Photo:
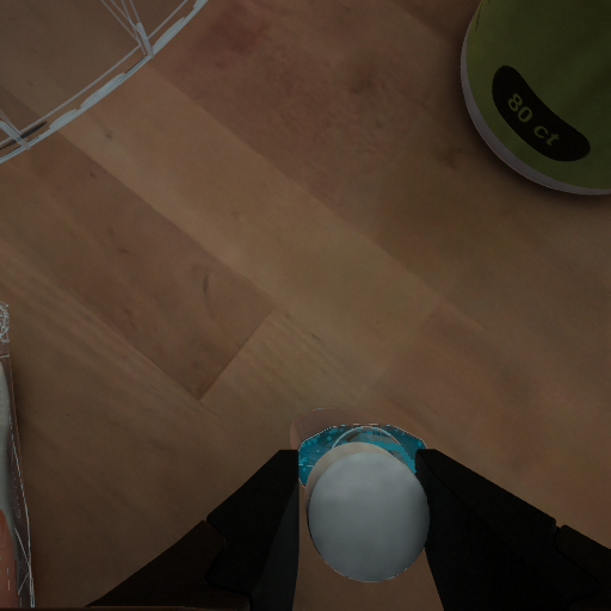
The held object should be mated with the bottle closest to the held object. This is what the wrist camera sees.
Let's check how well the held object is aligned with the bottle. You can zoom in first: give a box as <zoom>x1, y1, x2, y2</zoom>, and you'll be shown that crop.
<zoom>250, 390, 450, 590</zoom>
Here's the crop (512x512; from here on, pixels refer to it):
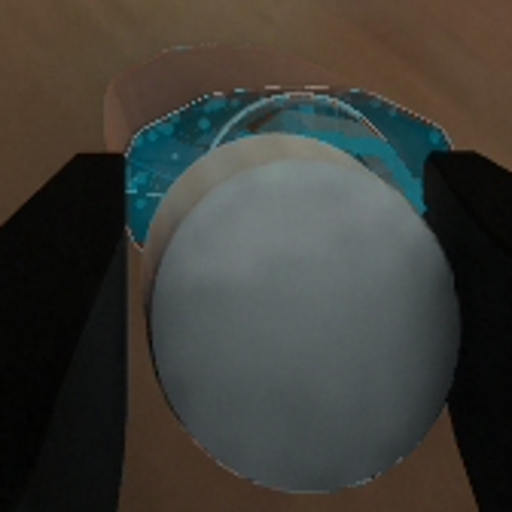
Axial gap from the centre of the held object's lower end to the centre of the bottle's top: 4 mm
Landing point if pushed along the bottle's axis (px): (271, 266)
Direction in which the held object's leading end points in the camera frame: [0.00, 0.21, 0.98]
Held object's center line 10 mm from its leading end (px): (292, 300)
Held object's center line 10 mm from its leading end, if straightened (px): (299, 309)
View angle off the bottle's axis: 16.0 degrees
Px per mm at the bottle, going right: 11.4
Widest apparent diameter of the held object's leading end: 295 px
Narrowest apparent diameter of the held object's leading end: 275 px
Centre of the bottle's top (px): (334, 232)
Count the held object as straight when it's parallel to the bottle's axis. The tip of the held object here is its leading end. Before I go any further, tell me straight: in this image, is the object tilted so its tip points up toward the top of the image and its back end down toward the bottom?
No
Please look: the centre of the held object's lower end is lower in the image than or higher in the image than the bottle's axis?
Lower
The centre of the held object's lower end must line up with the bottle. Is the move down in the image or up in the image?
Up
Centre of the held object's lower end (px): (278, 276)
